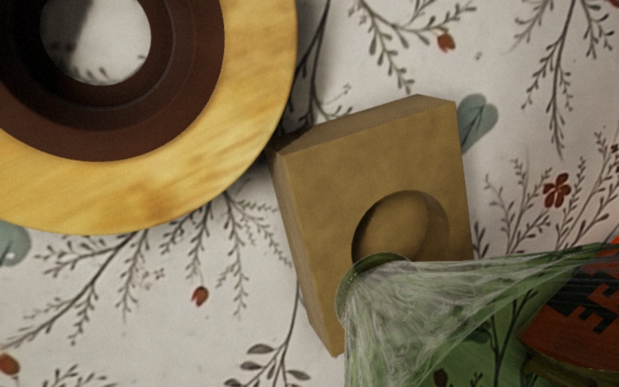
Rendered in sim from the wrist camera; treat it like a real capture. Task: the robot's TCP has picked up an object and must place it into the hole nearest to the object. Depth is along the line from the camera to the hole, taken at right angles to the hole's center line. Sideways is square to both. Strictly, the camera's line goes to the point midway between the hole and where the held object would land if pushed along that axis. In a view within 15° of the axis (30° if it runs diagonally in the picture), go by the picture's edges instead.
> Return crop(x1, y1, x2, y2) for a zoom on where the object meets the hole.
crop(230, 97, 520, 387)
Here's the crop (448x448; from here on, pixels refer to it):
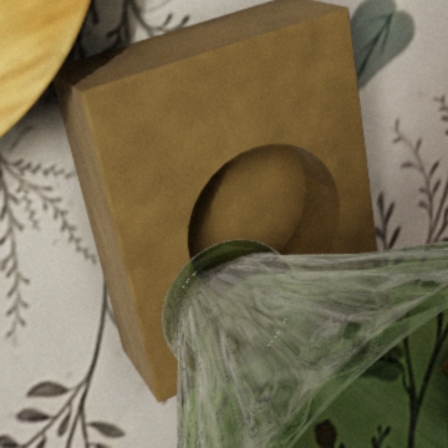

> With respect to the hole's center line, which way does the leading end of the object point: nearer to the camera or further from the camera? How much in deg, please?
0°
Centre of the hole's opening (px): (266, 226)
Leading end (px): (228, 305)
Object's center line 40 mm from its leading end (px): (337, 415)
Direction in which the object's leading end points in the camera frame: [-0.33, -0.27, 0.91]
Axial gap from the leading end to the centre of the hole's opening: 0.5 cm
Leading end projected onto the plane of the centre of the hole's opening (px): (216, 294)
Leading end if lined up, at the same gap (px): (278, 235)
